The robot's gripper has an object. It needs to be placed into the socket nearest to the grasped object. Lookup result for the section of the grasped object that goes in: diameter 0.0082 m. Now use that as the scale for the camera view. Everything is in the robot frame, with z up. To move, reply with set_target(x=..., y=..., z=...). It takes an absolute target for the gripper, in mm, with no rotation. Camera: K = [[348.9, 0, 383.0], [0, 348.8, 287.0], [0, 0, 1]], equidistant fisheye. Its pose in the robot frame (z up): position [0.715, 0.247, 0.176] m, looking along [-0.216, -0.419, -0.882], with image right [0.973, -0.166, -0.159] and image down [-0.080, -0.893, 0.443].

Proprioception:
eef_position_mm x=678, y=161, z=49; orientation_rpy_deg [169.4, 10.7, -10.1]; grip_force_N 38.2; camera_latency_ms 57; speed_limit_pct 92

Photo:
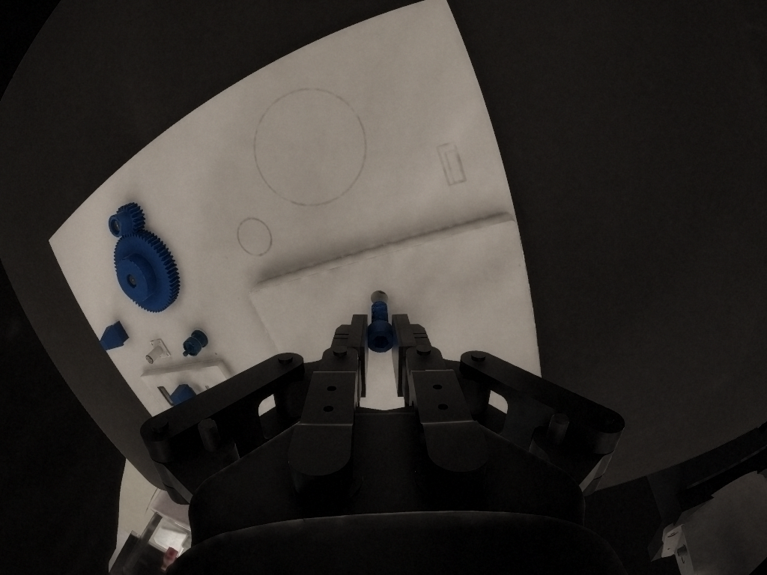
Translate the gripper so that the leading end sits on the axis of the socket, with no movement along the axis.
set_target(x=678, y=164, z=49)
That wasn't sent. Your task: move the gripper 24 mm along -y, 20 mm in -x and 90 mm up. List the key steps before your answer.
Now at x=678, y=161, z=49
Move by x=-20, y=-24, z=90
x: 678 - 20 = 658
y: 161 - 24 = 137
z: 49 + 90 = 139
=> set_target(x=658, y=137, z=139)
